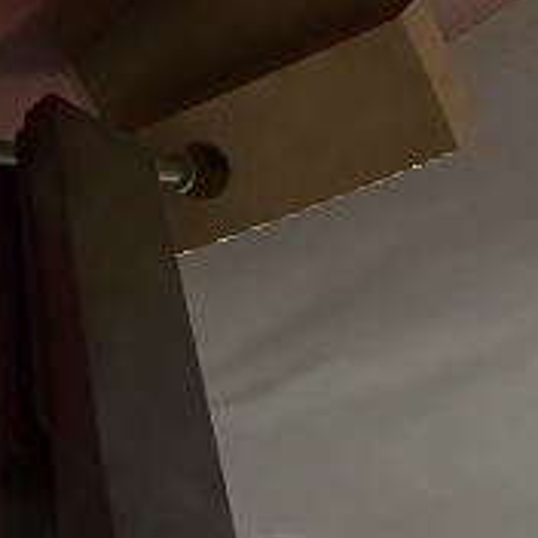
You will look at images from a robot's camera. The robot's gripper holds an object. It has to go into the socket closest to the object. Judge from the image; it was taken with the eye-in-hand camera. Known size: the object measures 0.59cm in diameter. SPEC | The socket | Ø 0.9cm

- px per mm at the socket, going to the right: 6.4
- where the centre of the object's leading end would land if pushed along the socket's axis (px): (183, 169)
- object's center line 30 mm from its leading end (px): (41, 157)
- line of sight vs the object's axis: 35°
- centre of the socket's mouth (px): (201, 171)
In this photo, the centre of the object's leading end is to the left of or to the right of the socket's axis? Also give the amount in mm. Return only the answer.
left, 2.8 mm
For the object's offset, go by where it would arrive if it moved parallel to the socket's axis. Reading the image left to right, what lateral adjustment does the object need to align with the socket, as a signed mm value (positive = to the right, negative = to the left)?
+2.8 mm
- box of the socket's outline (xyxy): [172, 141, 230, 199]
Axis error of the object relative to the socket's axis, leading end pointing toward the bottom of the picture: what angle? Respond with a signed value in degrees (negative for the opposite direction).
18
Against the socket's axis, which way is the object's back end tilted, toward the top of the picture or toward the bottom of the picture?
up
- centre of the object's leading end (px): (179, 172)
